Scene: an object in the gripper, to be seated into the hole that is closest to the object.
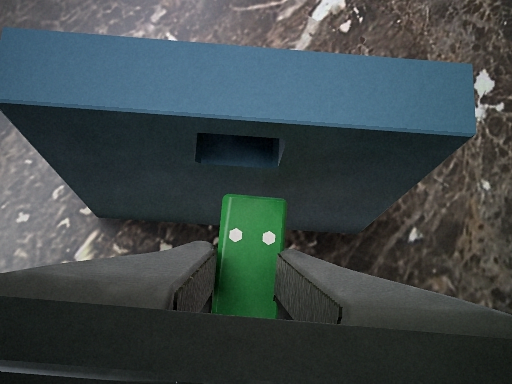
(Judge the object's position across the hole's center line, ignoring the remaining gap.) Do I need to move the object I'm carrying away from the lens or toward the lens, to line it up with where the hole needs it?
I need to move it toward the lens.
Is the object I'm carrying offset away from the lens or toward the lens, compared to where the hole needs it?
It's offset away from the lens.
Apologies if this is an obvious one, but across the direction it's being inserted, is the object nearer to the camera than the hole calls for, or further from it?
further
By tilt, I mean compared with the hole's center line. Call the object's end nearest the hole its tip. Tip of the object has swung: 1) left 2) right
2
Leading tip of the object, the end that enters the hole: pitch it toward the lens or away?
Away
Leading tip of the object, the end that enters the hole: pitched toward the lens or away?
Toward the lens
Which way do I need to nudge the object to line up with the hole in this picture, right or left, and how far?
Left, 4.3 mm
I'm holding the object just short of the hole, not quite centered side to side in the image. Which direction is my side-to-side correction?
Leftward.
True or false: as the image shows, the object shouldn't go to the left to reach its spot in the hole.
False
